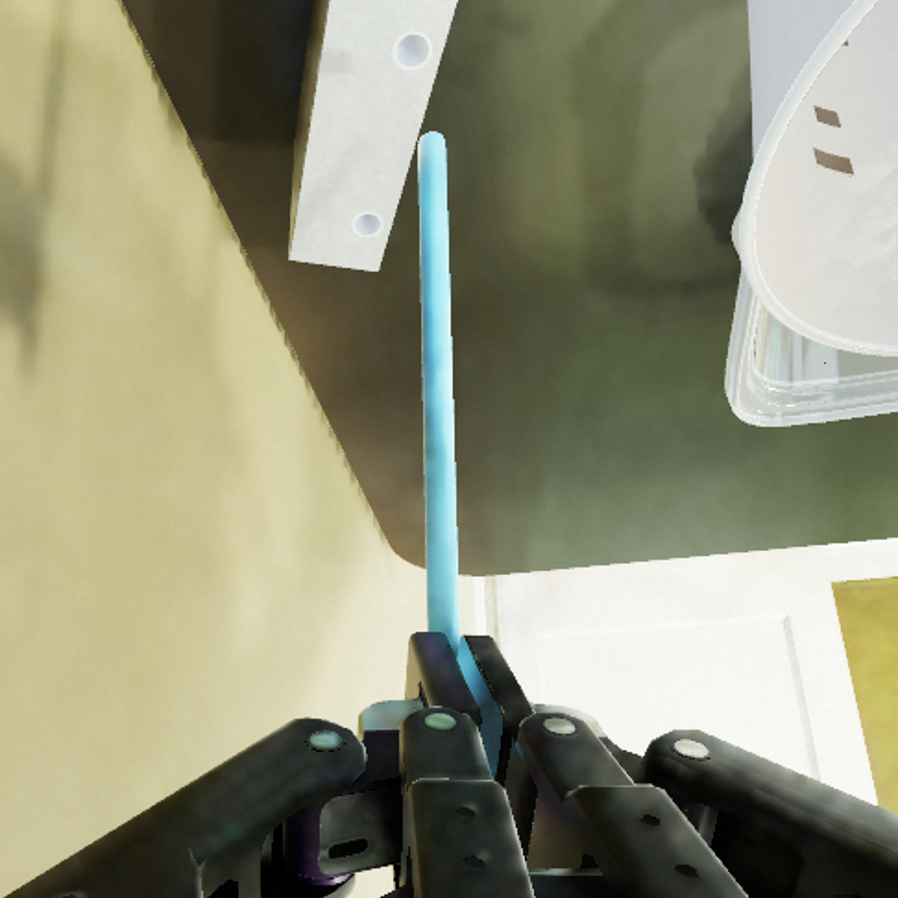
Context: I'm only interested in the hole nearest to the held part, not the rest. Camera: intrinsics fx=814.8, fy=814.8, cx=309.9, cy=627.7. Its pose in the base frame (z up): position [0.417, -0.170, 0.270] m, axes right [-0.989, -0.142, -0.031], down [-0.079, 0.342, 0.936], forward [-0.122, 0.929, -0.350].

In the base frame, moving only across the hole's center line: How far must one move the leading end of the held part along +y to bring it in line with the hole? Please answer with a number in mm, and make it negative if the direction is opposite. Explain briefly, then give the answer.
Move right ≈ -4.4 mm, along [-0.96, -0.29, 0.00]
Move to the far side ≈ -4.7 mm, along [-0.29, 0.96, 0.00]
y: -4.4 × -0.29 + -4.7 × 0.96 = -3.2 mm
Answer: -3.2
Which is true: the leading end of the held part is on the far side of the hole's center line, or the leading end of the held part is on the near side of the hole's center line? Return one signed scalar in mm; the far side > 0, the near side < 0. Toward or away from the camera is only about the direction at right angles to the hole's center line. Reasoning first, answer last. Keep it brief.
Leading end at (431,141), hole at (412,51)
Gap along the axis ≈ 27.6 mm
Pushed straight in, it lands at (429,66)
Its miss has a component of 17.4 px to the far side
Scale that way ≈ 3.74 px/mm
Offset = 17.4 / 3.74 = 4.7 mm
Answer: 4.7
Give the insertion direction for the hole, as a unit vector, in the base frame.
[0.00, 0.00, -1.00]
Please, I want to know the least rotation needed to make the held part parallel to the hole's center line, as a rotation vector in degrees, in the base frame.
[6, 2, 0]
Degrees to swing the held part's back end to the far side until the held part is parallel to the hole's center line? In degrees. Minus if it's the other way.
-6
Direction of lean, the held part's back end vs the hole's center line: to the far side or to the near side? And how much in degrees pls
6 deg to the far side
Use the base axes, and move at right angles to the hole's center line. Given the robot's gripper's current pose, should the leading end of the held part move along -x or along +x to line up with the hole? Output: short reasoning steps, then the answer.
Move right ≈ -4.4 mm, along [-0.96, -0.29, 0.00]
Move to the far side ≈ -4.7 mm, along [-0.29, 0.96, 0.00]
x: -4.4 × -0.96 + -4.7 × -0.29 = 5.6 mm
Answer: +x
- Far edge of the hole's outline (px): (412,67)
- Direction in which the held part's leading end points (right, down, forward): [0.02, -0.97, 0.25]
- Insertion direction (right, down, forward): [0.03, -0.94, 0.35]
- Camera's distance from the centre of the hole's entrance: 26.5 cm
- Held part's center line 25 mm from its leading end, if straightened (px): (433,214)
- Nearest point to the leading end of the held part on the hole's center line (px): (413,126)
